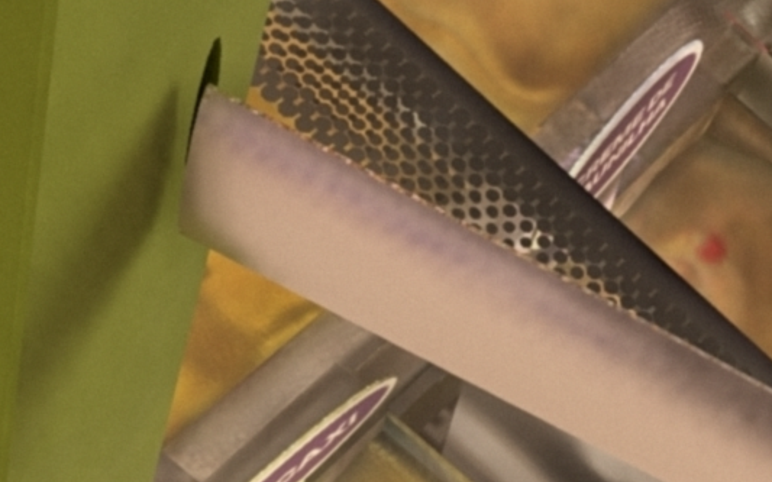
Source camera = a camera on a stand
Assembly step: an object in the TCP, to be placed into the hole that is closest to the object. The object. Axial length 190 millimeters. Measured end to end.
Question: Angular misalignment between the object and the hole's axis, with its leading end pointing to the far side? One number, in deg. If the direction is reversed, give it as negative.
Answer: -3.8

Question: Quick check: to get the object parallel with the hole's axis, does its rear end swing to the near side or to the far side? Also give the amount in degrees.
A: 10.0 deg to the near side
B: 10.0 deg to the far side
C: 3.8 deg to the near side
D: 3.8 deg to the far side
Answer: C

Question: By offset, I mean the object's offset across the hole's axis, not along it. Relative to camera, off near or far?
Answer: Near

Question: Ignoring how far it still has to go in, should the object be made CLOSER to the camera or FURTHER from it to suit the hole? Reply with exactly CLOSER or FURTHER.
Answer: FURTHER

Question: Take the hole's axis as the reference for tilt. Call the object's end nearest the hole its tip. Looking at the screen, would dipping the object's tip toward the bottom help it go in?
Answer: No

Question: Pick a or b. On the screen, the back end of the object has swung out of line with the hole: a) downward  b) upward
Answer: b
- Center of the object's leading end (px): [193, 162]
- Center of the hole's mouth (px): [202, 119]
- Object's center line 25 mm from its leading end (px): [450, 297]
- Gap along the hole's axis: 2.3 mm
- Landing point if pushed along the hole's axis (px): [169, 147]
